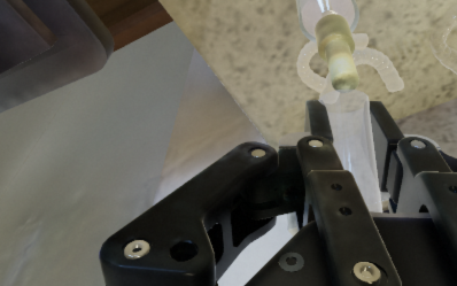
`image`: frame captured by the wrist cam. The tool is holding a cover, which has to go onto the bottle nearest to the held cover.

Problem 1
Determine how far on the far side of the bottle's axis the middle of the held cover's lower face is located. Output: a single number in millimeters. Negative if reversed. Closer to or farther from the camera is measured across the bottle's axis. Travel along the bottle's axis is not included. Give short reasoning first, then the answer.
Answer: Leading end at [343, 101], bottle at [345, 83]
Gap along the axis ≈ 9.3 mm
Pushed straight on, it lands at [340, 88]
Its miss has a component of 3.6 px farther from the camera
Scale that way ≈ 1.79 px/mm
Offset = 3.6 / 1.79 = 2.0 mm
Answer: +2.0
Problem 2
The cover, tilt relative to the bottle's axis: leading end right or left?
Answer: Right
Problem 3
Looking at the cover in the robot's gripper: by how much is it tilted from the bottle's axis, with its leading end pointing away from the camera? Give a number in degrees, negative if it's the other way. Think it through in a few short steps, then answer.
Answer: Leading end at [343, 101]
20 mm back along its center line: [347, 145]
If it were straight, that would be at [350, 134]
The difference has a component of 12.6 px farther from the camera
At about 1.8 px/mm, that's 12.6 / 1.8 = 7.0 mm
Its tail end leans asin(7.0 / 20) = 20° that way, so its leading end points closer to the camera
Answer: -20
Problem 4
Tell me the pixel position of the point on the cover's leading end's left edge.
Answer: [318, 105]
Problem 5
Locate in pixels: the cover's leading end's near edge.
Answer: [338, 89]
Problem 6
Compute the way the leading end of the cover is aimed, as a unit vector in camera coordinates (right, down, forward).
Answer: [0.01, -0.87, 0.50]
